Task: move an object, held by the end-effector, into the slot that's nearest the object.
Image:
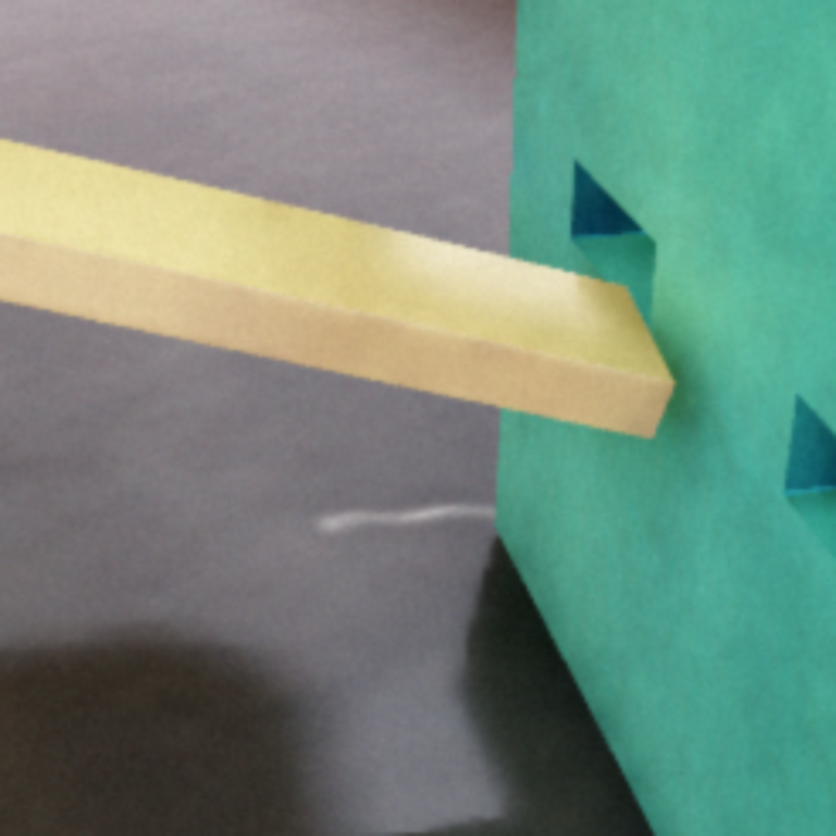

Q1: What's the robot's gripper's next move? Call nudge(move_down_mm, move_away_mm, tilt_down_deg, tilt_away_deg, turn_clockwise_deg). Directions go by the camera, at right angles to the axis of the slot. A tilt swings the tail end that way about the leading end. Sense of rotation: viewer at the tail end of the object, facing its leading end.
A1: nudge(-6.0, 6.1, 17, 4, -2)

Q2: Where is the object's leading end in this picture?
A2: (644, 360)

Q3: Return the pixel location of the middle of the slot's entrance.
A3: (610, 241)

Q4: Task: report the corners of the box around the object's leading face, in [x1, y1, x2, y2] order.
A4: [605, 286, 689, 442]

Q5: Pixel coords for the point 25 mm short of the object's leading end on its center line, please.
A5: (135, 243)

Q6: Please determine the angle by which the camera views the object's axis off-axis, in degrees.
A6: 66 deg

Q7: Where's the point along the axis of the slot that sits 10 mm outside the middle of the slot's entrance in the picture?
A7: (422, 254)

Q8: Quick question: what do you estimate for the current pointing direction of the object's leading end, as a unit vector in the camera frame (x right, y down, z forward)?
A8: [0.96, 0.21, 0.19]

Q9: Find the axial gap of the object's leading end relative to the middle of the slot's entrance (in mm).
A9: 0.9 mm

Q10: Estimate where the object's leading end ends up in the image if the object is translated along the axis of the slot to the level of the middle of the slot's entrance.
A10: (662, 358)

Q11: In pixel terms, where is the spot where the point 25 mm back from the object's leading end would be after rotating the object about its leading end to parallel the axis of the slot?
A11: (121, 407)

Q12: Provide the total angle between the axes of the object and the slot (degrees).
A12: 17 deg
